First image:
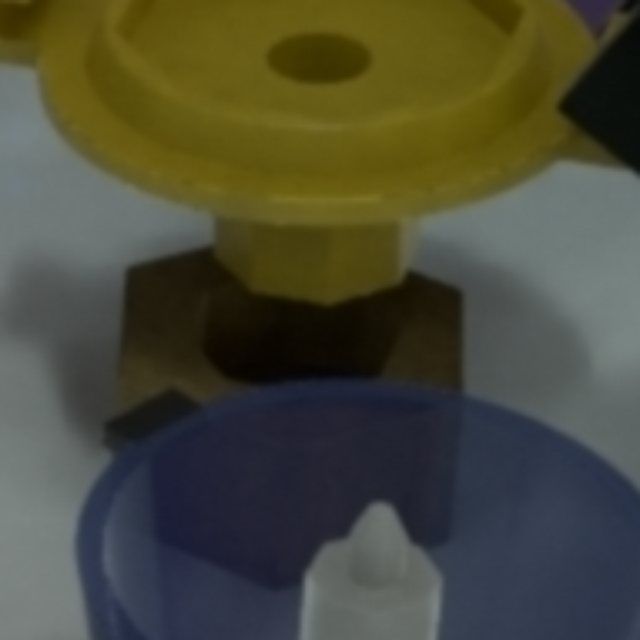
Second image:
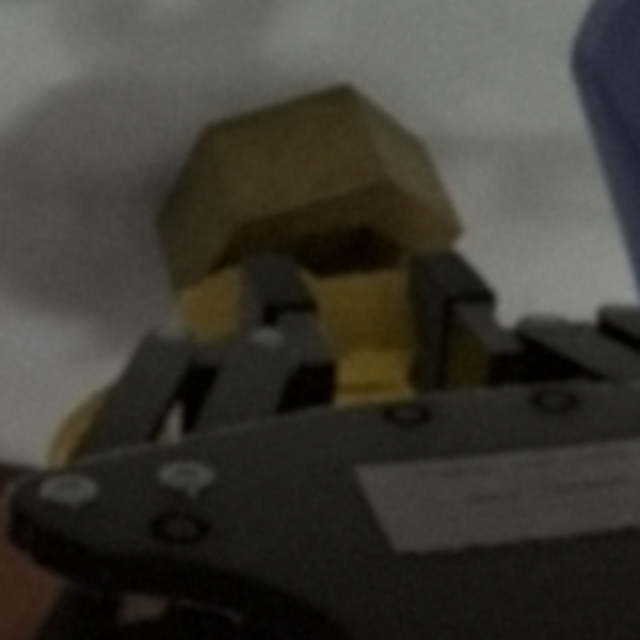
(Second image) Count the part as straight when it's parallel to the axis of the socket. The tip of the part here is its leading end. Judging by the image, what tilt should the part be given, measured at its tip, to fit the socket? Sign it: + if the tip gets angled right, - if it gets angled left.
-4°
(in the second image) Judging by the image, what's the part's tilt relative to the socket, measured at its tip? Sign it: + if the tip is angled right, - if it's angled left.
4°
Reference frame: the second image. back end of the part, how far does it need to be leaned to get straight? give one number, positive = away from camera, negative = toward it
-3°
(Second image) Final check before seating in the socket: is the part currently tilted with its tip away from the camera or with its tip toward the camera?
It is tilted with its tip 3° toward the camera.
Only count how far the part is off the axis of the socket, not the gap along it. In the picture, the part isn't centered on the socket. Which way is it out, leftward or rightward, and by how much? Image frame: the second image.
Leftward, 13.4 mm
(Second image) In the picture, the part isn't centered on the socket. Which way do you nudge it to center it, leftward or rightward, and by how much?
Rightward, 13.4 mm
